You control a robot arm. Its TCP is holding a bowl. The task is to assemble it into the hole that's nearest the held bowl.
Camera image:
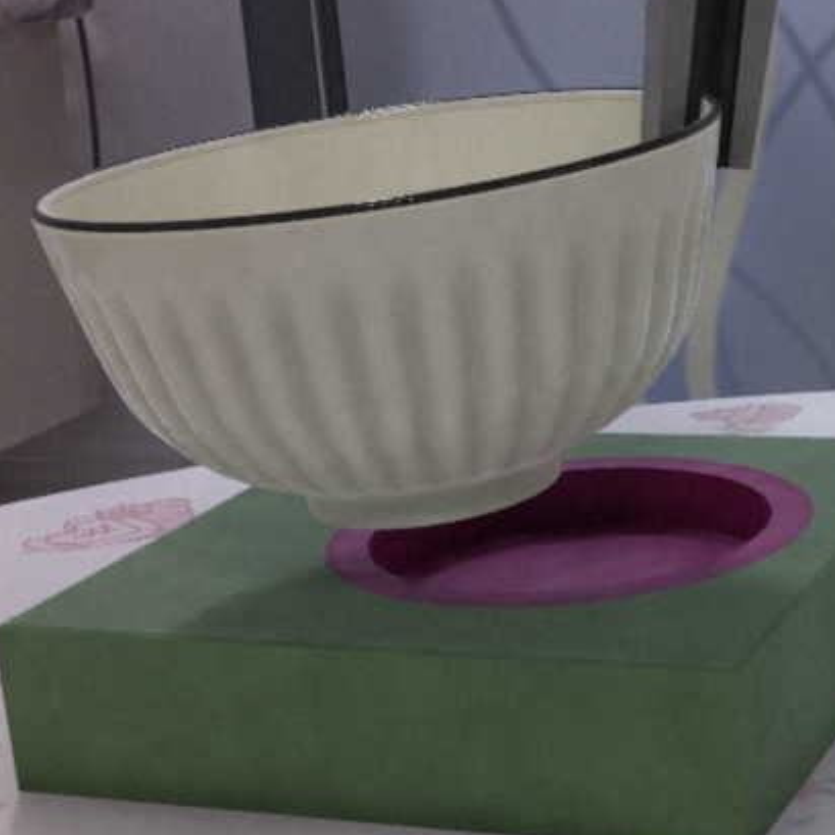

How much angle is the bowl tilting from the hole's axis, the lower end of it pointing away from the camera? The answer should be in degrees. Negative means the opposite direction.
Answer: 1
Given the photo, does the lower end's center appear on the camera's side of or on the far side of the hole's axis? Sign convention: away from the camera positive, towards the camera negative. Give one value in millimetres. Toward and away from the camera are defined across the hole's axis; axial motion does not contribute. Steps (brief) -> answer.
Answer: Lower end at x=436, y=487, hole at x=570, y=524
Gap along the axis ≈ 16.5 mm
Pushed straight in, it lands at x=445, y=572
Its miss has a component of 34.9 px towards the camera
Scale that way ≈ 1.58 px/mm
Offset = 34.9 / 1.58 = 22.1 mm
Answer: -22.1
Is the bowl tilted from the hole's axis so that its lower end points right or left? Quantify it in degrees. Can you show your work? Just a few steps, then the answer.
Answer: Lower end at x=436, y=487
50 mm back along its center line: x=391, y=218
If it were straight, that would be at x=406, y=216
The difference has a component of 15.3 px left
At about 5.7 px/mm, that's 15.3 / 5.7 = 2.7 mm
Its rear end leans asin(2.7 / 50) = 3° that way, so its lower end points right
Answer: Right, 3°
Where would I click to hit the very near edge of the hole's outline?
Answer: x=582, y=588
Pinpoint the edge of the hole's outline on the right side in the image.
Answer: x=770, y=503
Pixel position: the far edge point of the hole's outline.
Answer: x=559, y=471
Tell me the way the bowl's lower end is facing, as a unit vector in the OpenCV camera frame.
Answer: [0.13, 0.96, 0.26]
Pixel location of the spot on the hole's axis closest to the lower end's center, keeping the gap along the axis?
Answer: x=562, y=442
